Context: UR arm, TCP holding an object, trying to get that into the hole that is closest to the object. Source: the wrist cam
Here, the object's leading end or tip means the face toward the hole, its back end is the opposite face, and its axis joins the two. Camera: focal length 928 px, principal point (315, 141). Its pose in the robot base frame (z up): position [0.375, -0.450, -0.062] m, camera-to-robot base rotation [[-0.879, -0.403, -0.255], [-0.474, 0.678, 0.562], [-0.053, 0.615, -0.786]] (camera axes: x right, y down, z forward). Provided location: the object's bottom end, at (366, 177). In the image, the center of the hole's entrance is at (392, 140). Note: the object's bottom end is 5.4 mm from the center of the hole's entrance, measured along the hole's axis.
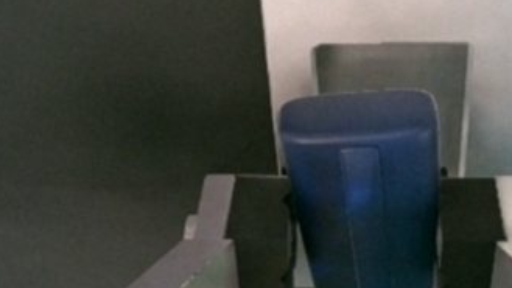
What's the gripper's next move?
Roll the object 4.2° clockwise, as seen from its back end. Move the object 4 mm right and 4 mm towards the camera. Then slide it straight in.

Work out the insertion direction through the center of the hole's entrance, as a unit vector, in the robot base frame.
[0.00, 0.00, -1.00]

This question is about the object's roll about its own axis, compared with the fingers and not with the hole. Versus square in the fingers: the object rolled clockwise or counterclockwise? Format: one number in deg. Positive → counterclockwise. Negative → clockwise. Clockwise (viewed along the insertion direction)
5.9

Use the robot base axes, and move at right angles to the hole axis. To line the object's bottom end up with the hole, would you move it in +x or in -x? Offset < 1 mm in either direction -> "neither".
-x

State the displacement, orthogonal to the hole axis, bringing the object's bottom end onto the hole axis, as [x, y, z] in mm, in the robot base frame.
[-1.8, -5.7, 0.0]

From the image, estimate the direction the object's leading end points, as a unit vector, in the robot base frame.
[0.00, 0.00, -1.00]

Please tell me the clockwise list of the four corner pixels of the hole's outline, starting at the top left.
(309, 44), (474, 41), (463, 223), (322, 223)

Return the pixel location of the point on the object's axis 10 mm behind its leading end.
(365, 216)

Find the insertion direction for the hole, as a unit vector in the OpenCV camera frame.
[0.05, -0.62, 0.79]

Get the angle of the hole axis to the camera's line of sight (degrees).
37.9

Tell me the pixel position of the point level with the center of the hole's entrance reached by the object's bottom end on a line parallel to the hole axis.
(366, 158)
